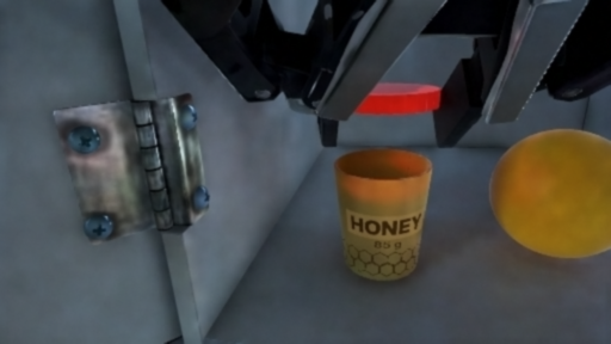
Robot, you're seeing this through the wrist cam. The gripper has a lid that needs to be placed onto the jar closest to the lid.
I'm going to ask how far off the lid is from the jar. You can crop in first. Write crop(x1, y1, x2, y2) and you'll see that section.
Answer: crop(270, 60, 460, 250)
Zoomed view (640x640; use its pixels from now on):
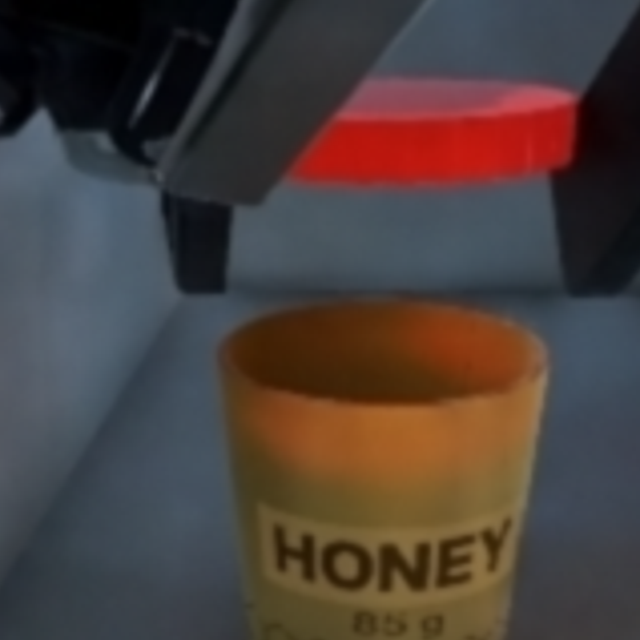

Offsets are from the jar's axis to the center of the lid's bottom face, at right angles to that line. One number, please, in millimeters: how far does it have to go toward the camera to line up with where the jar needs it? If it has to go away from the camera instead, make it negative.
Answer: +7.6 mm

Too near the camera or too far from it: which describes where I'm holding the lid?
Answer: Too far from it.

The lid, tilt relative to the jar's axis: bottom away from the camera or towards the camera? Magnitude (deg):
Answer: Towards, 2°

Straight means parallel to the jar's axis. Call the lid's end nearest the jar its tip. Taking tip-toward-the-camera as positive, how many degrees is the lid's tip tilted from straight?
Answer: 2 degrees
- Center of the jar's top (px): (378, 347)
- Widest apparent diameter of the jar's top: 334 px
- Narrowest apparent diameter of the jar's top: 106 px
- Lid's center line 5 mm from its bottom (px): (384, 116)
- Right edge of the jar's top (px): (549, 349)
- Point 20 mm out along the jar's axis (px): (381, 205)
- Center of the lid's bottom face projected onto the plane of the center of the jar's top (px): (379, 330)
